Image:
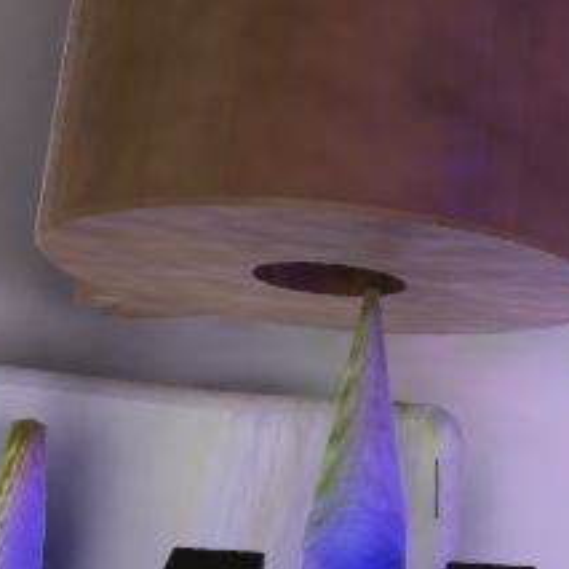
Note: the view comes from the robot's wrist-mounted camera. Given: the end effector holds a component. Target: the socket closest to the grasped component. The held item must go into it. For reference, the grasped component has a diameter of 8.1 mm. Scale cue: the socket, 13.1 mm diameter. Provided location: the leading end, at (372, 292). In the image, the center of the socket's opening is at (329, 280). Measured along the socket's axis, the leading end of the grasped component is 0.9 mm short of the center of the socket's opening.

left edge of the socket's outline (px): (250, 272)
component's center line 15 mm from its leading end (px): (360, 460)
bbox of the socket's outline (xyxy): [252, 261, 406, 296]
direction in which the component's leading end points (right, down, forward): [0.03, -0.83, 0.56]
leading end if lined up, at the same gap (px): (328, 290)
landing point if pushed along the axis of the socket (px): (373, 281)

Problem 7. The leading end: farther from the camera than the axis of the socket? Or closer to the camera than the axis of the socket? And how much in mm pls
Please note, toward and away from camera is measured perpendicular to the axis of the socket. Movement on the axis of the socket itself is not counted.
1 mm closer

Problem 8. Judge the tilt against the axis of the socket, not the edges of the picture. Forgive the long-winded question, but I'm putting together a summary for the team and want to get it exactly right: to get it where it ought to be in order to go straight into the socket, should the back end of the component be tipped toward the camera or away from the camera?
Away

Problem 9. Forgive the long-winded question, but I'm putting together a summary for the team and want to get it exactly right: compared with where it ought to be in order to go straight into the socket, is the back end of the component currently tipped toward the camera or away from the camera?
Toward
